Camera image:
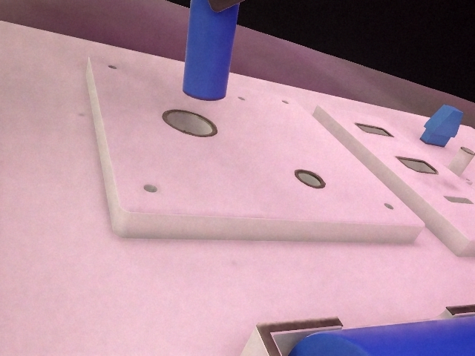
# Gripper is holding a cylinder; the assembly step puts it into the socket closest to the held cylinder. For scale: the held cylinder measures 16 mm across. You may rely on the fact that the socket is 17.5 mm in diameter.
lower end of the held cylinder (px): (204,93)
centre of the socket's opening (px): (190,122)
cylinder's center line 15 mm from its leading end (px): (209,52)
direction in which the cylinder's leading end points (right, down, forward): [-0.15, 0.86, 0.49]
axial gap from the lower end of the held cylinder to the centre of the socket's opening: 13 mm
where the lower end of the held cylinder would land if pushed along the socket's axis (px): (194,124)
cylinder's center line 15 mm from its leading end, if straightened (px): (216,53)
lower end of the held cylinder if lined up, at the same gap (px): (199,92)
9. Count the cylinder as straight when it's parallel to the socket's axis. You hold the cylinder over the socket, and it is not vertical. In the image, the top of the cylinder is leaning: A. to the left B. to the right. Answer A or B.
A
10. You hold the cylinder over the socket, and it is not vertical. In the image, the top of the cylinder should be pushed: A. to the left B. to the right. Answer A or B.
B
